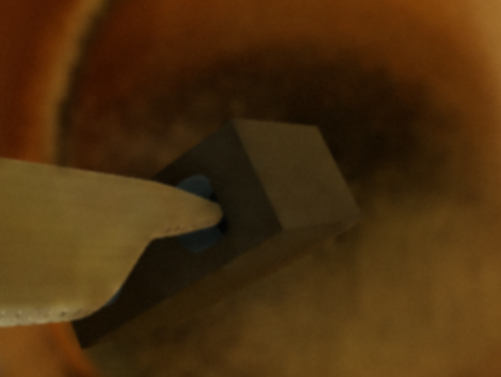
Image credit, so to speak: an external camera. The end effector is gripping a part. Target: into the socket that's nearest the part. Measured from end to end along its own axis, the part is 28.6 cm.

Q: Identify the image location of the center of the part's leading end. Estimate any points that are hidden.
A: [212, 216]

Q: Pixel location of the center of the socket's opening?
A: [195, 213]

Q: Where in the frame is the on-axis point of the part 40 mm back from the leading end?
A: [61, 204]

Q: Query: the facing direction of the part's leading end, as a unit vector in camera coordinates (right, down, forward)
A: [0.54, 0.09, 0.84]

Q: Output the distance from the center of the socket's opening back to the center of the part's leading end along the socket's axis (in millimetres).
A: 1.4 mm

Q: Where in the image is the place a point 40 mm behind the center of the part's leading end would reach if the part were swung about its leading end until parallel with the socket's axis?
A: [55, 231]

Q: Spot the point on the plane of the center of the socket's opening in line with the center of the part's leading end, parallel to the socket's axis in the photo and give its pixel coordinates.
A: [217, 215]

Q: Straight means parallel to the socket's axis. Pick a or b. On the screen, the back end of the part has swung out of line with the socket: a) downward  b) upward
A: b

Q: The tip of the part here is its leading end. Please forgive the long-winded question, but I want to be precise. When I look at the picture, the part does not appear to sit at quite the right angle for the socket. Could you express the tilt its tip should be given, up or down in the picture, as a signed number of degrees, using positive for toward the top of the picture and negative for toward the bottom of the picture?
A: +5°

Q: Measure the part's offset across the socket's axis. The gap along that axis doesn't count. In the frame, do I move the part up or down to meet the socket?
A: up

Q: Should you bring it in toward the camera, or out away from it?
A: Out away from it

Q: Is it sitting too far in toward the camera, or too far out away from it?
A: Too far in toward the camera

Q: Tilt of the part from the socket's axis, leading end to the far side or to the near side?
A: Far side

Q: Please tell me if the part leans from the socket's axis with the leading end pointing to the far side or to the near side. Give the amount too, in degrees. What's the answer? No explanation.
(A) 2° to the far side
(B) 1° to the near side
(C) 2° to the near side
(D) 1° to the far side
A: A
